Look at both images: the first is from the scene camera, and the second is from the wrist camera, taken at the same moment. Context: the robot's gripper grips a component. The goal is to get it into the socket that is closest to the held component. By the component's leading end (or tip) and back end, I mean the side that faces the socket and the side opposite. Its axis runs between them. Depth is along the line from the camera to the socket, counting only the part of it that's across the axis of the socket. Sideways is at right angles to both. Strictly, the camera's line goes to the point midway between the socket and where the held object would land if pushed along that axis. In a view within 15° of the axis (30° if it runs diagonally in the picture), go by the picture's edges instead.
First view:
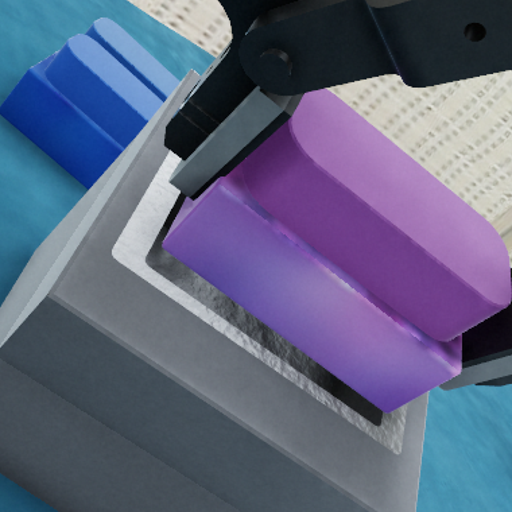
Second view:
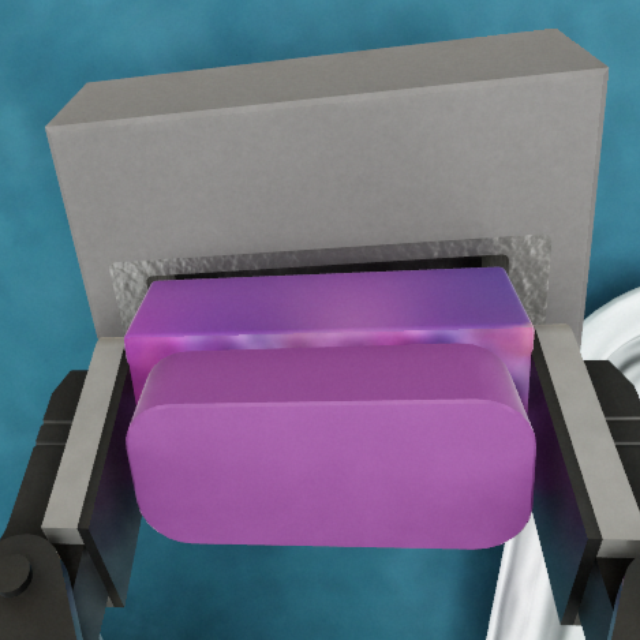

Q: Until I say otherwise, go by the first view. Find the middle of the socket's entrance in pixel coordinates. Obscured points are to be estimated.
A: [284, 294]
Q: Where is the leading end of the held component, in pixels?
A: [291, 288]
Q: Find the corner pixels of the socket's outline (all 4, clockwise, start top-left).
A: [194, 166], [397, 320], [380, 430], [142, 262]
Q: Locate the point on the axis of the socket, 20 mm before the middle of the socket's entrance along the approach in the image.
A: [344, 252]
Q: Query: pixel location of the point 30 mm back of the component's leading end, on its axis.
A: [388, 212]
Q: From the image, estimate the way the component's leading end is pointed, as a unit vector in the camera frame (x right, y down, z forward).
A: [-0.57, 0.53, 0.63]
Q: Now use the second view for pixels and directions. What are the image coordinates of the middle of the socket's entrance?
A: [325, 341]
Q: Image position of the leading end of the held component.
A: [324, 347]
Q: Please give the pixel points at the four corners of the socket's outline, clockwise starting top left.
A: [145, 276], [509, 253], [502, 404], [173, 413]
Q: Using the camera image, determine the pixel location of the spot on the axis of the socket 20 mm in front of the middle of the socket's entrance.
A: [327, 411]
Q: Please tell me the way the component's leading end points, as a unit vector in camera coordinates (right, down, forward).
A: [0.15, -0.39, 0.91]
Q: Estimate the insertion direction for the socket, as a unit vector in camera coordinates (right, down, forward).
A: [0.14, -0.47, 0.87]
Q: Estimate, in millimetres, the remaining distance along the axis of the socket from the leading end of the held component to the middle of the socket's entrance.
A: 2.4 mm
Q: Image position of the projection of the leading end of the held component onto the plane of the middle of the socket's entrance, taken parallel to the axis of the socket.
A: [324, 339]
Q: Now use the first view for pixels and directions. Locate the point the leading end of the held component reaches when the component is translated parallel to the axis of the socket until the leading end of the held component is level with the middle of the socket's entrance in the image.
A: [284, 293]
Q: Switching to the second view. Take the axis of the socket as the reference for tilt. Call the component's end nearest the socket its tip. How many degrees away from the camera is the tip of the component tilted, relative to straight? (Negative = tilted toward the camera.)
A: 5°
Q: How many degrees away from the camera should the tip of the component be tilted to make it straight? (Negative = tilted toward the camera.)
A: -5°
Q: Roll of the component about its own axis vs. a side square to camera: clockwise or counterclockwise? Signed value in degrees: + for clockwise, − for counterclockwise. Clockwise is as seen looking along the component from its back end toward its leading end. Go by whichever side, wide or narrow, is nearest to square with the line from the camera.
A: -1
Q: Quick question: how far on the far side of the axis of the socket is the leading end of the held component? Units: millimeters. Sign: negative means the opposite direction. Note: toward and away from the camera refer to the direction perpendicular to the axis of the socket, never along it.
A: -0.4
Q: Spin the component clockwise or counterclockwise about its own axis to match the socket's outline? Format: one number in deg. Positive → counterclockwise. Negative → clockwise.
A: 1
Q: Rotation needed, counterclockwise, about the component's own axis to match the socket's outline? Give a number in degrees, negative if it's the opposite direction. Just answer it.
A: 1
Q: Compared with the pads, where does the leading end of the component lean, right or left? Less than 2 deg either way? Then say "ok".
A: ok
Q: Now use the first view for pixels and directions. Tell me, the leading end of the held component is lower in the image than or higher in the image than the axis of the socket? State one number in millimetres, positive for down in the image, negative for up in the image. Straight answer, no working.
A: -0.3
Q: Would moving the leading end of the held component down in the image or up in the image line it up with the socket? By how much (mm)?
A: down, 0.3 mm
